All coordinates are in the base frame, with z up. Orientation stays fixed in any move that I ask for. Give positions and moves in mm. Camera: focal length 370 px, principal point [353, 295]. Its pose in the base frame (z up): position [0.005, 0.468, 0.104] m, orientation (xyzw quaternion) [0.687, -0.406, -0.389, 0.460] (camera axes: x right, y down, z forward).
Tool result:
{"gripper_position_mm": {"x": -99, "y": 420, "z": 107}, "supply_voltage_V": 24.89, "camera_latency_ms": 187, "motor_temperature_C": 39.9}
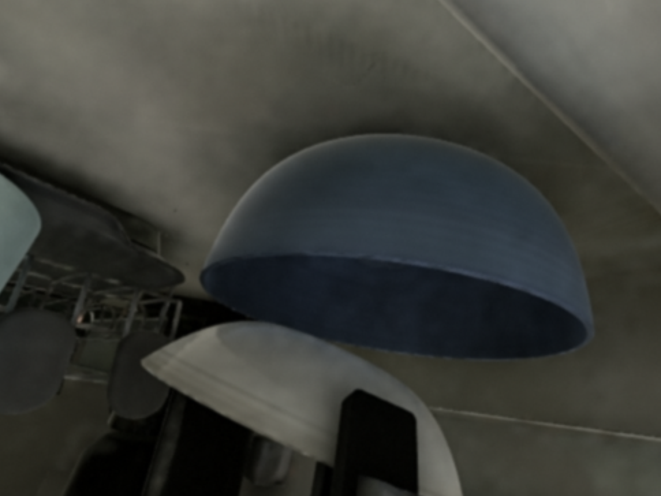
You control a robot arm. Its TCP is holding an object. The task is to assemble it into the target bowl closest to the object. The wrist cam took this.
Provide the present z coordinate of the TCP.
107
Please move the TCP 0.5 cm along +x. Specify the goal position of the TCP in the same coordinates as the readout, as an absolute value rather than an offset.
{"x": -94, "y": 420, "z": 107}
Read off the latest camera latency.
187 ms
